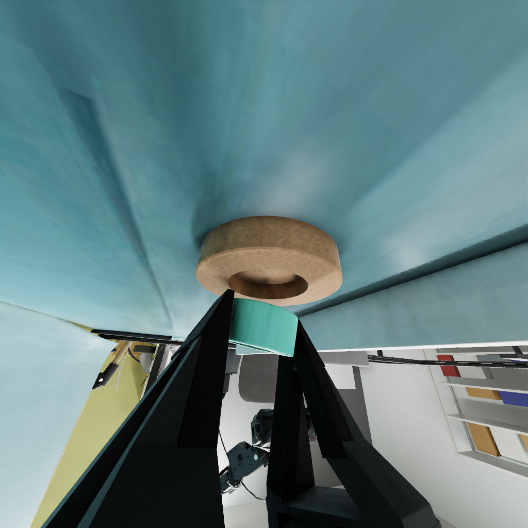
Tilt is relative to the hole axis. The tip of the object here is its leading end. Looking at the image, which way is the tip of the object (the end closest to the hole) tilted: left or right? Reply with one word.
right
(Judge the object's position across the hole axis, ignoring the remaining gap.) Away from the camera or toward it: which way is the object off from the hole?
away
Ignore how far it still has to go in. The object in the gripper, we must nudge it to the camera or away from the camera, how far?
To the camera, 4.1 mm.
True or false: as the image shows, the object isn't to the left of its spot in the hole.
False
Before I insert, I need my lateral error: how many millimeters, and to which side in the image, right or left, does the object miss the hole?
3.4 mm, left
